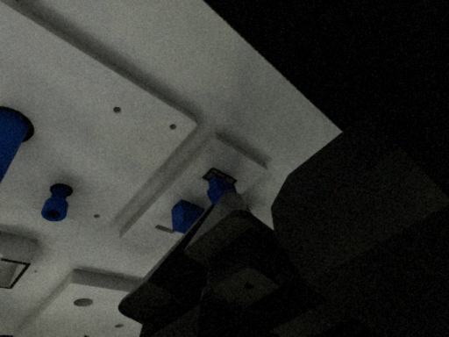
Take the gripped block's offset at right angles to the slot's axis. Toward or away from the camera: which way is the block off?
Toward the camera
